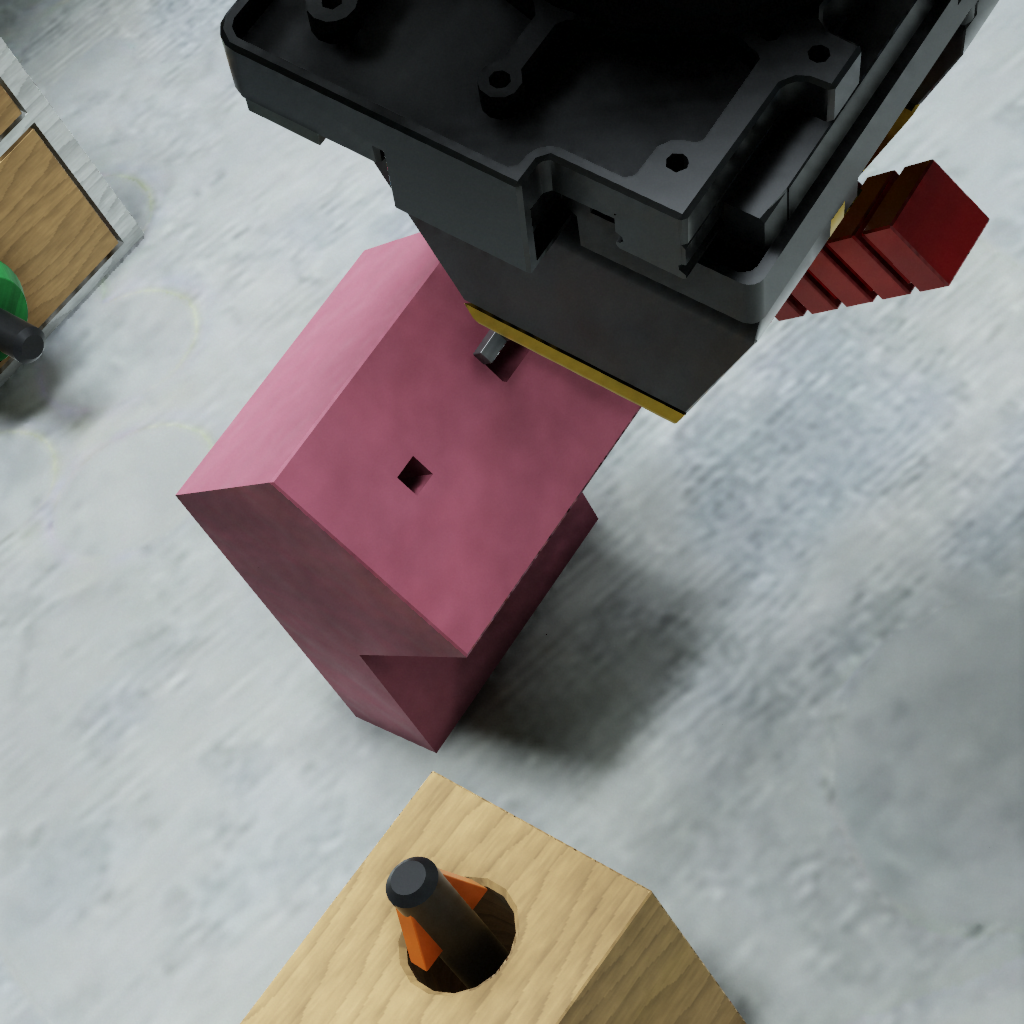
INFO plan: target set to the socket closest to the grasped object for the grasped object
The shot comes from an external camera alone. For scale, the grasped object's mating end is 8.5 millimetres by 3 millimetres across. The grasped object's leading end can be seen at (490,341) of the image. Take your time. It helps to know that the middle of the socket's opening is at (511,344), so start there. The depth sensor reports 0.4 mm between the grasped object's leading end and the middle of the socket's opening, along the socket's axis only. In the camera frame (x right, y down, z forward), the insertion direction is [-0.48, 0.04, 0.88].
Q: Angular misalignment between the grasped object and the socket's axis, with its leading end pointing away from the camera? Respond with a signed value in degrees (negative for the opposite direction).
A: 0

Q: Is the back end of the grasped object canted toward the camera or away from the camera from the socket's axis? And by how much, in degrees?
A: 0°

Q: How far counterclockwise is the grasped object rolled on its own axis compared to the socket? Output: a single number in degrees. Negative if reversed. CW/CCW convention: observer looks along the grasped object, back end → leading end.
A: 1

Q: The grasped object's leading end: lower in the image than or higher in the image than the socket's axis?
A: Higher

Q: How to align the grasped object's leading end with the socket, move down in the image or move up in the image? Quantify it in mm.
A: Down, 1 mm

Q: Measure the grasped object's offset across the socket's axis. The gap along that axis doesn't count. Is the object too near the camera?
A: Yes

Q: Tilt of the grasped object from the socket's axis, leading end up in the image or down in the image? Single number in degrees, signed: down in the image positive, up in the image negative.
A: 0
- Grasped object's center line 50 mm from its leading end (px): (644,305)
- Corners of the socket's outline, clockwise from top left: (516,305), (543,331), (505,383), (478,357)
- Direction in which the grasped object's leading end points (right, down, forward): [-0.48, 0.05, 0.87]
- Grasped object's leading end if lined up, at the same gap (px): (512,344)
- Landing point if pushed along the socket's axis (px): (489,341)
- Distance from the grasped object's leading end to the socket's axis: 4 mm
